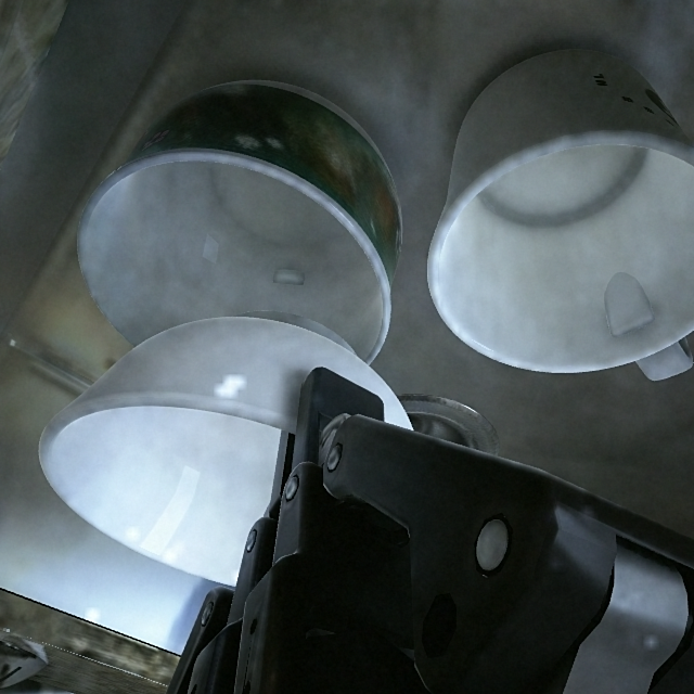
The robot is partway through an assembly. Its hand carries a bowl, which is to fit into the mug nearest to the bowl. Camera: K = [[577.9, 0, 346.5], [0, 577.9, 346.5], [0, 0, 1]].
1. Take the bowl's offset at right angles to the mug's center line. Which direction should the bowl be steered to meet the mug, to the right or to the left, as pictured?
It should be steered to the left.
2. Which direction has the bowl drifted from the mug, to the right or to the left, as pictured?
It has drifted to the right.
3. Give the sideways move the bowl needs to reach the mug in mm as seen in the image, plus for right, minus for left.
-28 mm
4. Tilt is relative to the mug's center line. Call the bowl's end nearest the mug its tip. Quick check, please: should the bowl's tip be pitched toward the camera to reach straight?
No
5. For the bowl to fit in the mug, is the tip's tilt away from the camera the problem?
No
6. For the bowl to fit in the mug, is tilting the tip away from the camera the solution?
Yes
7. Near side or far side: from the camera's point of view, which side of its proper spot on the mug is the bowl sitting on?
Far side
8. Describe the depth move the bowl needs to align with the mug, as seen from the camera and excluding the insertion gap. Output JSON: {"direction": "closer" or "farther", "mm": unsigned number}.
{"direction": "closer", "mm": 15}
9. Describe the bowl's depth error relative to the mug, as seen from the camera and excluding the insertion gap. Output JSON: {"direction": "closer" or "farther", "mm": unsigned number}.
{"direction": "farther", "mm": 15}
